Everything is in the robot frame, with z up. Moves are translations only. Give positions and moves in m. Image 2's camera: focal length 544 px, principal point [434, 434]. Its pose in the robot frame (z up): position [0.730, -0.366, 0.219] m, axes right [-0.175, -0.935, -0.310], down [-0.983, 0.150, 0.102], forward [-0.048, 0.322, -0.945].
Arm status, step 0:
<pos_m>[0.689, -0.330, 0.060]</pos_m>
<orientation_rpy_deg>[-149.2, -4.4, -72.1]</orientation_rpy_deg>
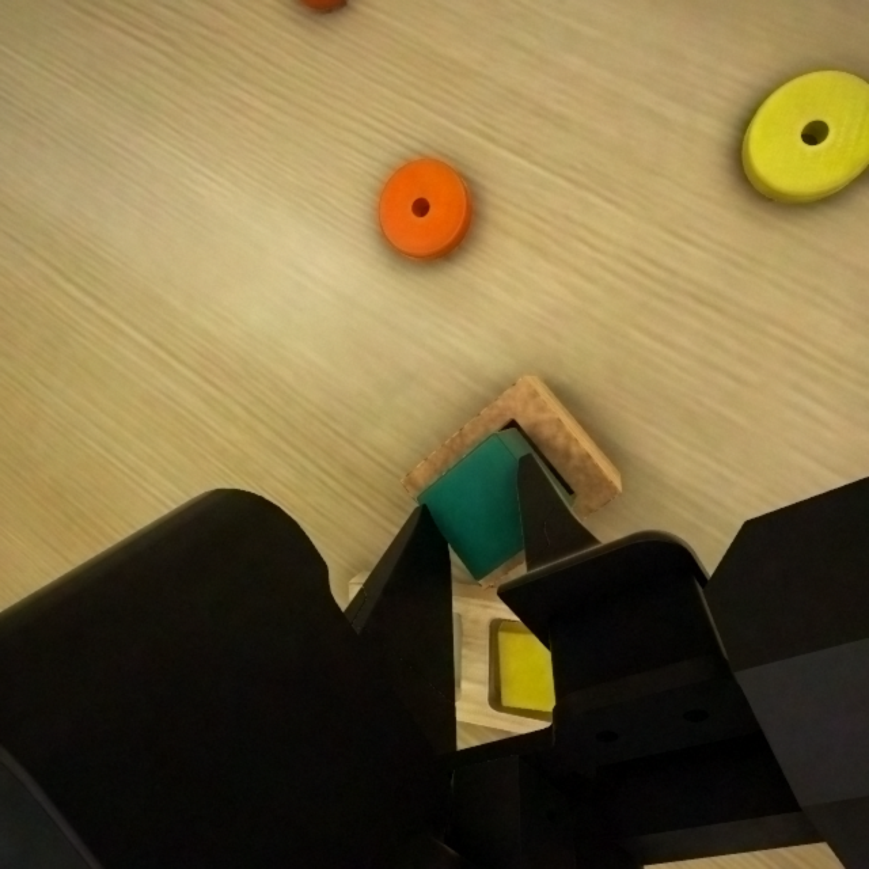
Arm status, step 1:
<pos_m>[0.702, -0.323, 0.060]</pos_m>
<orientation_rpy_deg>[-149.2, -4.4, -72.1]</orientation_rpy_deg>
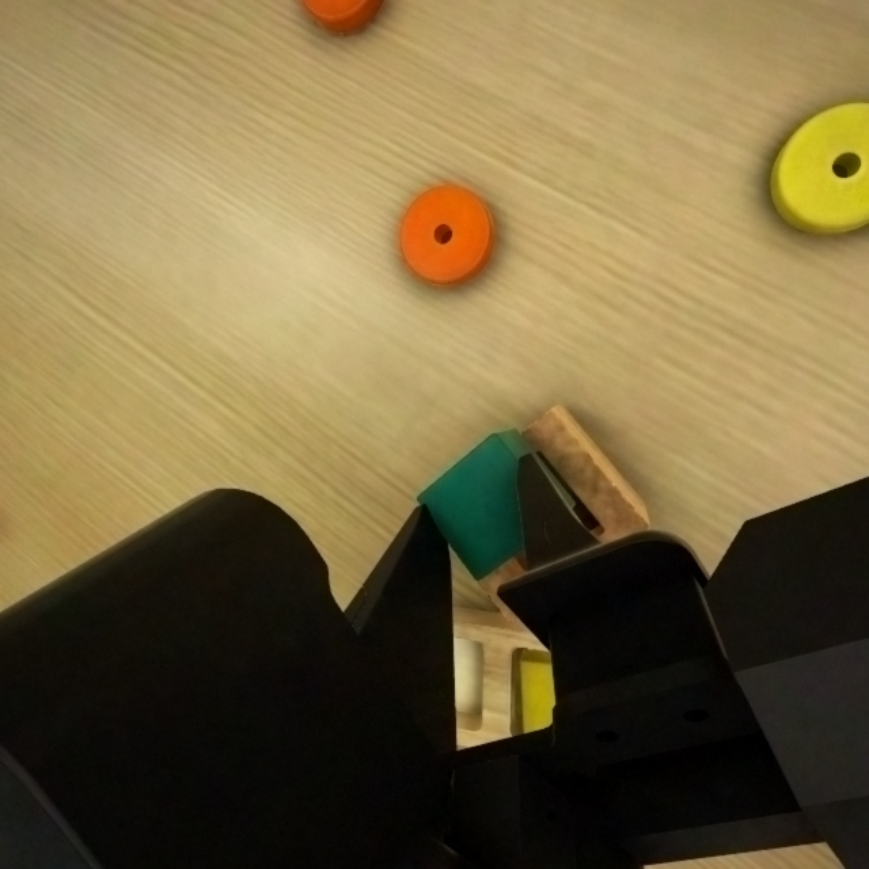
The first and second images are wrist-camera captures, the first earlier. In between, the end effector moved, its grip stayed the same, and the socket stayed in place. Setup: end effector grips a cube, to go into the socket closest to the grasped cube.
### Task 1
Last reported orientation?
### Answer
[-149.2, -4.4, -72.1]
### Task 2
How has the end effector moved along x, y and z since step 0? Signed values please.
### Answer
[0.013, 0.007, 0.000]
